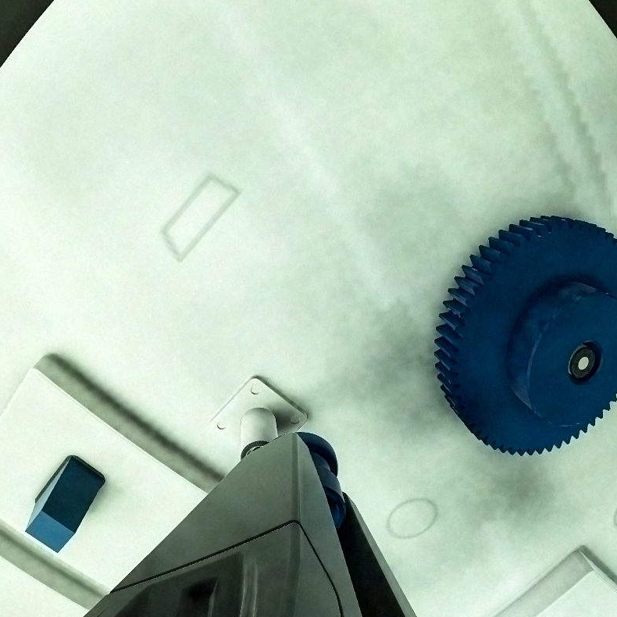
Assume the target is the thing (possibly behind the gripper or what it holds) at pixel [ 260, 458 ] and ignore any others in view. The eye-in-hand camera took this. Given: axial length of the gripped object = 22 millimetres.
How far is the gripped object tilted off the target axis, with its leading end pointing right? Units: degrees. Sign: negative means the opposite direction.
1
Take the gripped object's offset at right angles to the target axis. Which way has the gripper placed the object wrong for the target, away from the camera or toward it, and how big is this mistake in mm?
Toward the camera, 4.5 mm.
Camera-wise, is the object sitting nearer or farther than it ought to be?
nearer
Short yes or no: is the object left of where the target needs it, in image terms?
No
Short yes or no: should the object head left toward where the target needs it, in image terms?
Yes
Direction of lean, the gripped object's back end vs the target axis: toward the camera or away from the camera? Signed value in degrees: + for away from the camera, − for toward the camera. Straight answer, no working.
1
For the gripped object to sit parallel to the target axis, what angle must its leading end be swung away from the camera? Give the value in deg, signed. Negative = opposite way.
1
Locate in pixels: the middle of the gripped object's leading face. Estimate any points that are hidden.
x=297, y=463
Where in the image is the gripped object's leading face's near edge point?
x=294, y=430
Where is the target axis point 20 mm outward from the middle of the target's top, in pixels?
x=264, y=521
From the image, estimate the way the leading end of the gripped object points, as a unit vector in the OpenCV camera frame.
[-0.07, -0.32, 0.94]
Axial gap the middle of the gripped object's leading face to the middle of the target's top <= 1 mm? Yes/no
no
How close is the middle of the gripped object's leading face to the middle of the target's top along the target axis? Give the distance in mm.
9.5 mm
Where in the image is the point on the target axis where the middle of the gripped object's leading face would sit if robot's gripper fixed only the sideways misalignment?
x=262, y=486
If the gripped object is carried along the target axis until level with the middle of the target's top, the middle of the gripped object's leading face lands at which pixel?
x=292, y=437
